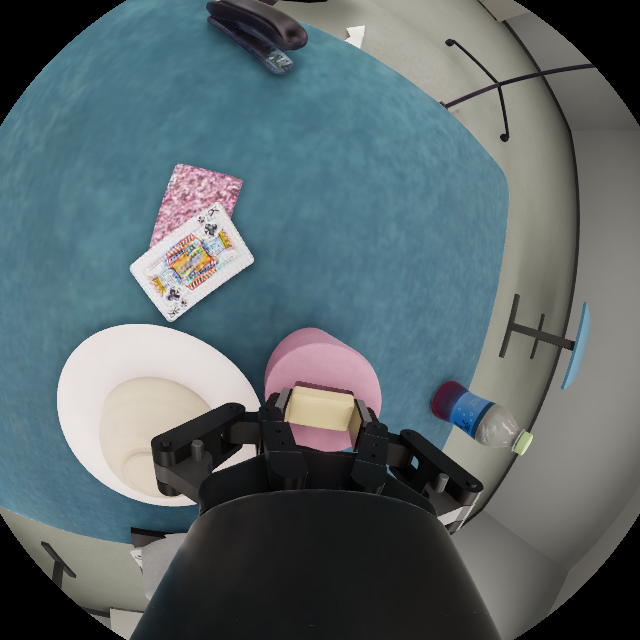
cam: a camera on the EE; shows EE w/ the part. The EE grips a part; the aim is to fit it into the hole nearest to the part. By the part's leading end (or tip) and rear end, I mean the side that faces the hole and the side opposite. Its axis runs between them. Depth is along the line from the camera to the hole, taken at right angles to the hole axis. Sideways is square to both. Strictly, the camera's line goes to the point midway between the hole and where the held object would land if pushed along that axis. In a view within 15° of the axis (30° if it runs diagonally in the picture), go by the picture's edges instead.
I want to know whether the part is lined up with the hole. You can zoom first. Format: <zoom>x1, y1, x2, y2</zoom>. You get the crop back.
<zoom>250, 320, 390, 460</zoom>
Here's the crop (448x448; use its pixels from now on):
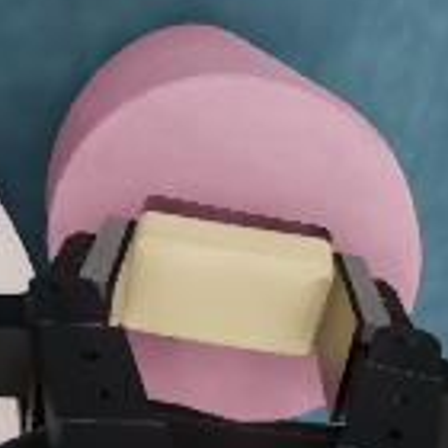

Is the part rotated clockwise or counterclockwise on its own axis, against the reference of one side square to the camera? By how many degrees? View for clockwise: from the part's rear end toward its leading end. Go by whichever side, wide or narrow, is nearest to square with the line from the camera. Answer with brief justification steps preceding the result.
Across its leading end, its midline runs from (134, 250) to (319, 279)
Square to the camera, that would run from (133, 258) to (321, 271)
So it's rolled about 6° clockwise
So: Clockwise, 6°

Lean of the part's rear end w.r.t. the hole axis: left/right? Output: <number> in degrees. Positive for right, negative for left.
10

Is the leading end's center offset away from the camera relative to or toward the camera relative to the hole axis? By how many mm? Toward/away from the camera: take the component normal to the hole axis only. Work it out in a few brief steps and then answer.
Leading end at (227, 266), hole at (227, 262)
Gap along the axis ≈ 9.0 mm
Pushed straight in, it lands at (232, 252)
Its miss has a component of 11.4 px toward the camera
Scale that way ≈ 3.84 px/mm
Offset = 11.4 / 3.84 = 3.0 mm
So: Toward, 3.0 mm

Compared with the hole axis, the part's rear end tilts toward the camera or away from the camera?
Away
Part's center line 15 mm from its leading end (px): (224, 304)
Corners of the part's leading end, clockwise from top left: (140, 205), (330, 236), (308, 320), (128, 291)
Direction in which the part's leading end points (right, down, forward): [0.04, -0.25, 0.97]
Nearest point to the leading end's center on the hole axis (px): (222, 276)
